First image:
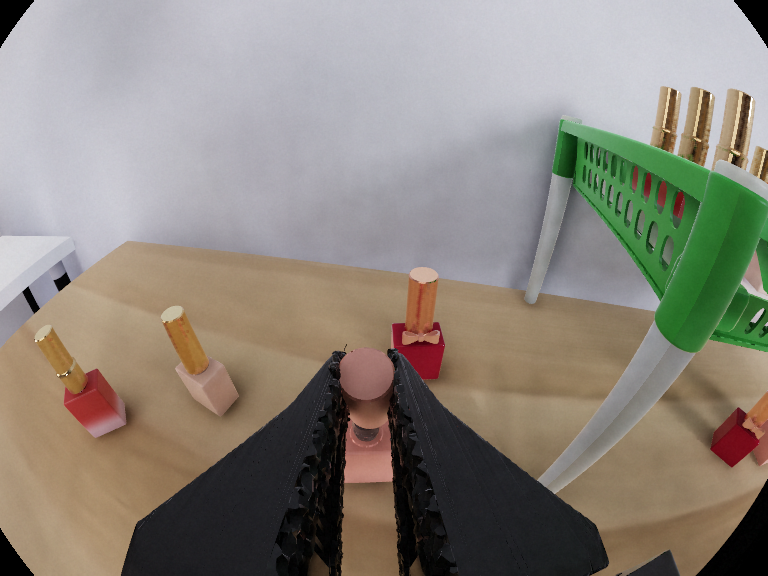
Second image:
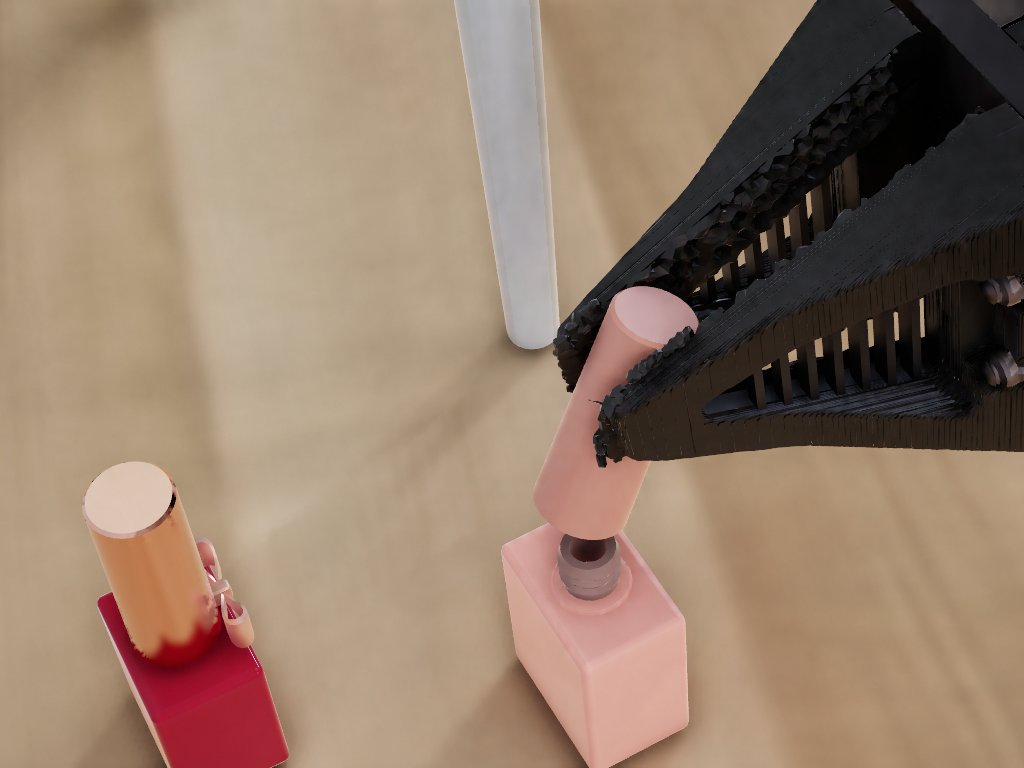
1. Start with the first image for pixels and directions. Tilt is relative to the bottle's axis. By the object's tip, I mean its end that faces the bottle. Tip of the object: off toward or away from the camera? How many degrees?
Away, 21.8°

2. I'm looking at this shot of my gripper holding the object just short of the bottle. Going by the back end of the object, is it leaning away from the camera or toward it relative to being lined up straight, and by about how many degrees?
Toward the camera, 21.8°

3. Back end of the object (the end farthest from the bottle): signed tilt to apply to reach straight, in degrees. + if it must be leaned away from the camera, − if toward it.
21.8°

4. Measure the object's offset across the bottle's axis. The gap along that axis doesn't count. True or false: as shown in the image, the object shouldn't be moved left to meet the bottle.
False

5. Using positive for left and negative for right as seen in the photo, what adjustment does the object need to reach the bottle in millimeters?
+2.0 mm

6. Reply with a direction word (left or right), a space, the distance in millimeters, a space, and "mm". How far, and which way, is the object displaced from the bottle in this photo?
right 2.0 mm
